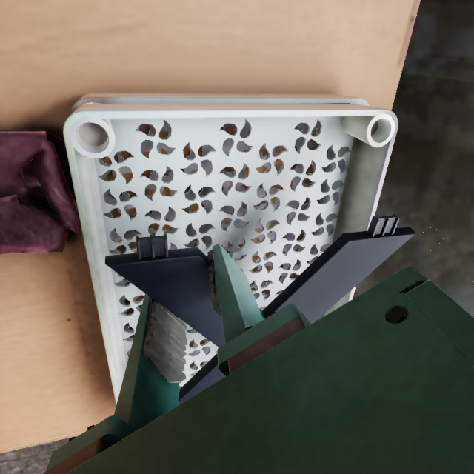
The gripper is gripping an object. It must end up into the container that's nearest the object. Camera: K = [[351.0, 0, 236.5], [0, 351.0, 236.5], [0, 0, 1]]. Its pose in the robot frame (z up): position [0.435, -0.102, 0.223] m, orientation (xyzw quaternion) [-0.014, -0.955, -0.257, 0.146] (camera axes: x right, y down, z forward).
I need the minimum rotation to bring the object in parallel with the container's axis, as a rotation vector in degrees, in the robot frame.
[7, -2, 0]
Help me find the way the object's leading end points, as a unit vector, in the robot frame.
[-0.03, -0.12, -0.99]
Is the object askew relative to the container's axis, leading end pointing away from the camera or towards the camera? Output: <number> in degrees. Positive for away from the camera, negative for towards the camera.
-5.5
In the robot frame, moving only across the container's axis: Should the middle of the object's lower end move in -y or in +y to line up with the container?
+y
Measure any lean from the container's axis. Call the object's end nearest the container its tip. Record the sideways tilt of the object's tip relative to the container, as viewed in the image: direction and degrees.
Right, 4.2°
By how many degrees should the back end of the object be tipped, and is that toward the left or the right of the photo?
4.2°, toward the right.
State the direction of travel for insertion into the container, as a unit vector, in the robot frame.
[0.00, 0.00, -1.00]
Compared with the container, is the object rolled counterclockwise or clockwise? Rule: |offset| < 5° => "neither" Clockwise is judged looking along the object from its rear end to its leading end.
neither
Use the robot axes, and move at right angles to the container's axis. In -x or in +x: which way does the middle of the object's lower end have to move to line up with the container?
+x
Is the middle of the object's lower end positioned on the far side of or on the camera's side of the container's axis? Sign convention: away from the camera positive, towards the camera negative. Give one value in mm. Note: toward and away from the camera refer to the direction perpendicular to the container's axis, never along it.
-11.3
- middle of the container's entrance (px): [239, 328]
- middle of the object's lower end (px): [256, 338]
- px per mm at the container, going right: 1.5
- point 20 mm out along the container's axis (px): [248, 350]
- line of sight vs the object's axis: 55.7°
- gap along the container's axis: 23.5 mm
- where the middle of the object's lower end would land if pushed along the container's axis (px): [245, 313]
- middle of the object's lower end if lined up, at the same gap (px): [250, 354]
